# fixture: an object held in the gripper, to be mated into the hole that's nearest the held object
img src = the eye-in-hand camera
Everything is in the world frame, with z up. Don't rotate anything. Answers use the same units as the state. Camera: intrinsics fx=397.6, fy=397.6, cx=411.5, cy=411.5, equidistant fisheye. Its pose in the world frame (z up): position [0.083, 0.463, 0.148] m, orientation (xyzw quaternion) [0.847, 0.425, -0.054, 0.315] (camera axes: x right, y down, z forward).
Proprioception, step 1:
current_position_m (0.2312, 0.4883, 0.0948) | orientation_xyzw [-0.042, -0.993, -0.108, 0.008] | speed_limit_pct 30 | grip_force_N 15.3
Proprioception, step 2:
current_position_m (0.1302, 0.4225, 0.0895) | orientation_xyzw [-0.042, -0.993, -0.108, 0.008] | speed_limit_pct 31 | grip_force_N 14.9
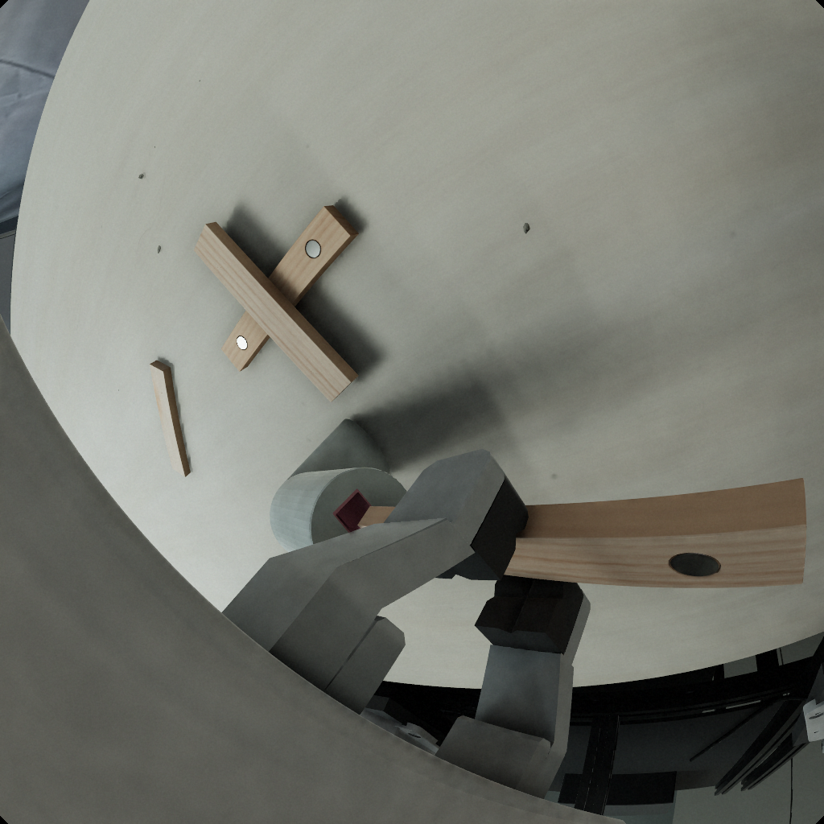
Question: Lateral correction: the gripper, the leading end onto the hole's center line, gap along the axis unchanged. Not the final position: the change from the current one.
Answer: (-0.0018, 0.0000, 0.0005)
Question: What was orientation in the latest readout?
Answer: [-0.042, -0.993, -0.108, 0.008]
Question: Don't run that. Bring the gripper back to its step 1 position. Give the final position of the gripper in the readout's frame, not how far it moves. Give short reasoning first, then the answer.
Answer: Now at (0.1302, 0.4225, 0.0895)
Move by (0.1010, 0.0658, 0.0053)
x: 0.1302 + 0.1010 = 0.2312
y: 0.4225 + 0.0658 = 0.4883
z: 0.0895 + 0.0053 = 0.0948
Final answer: (0.2312, 0.4883, 0.0948)
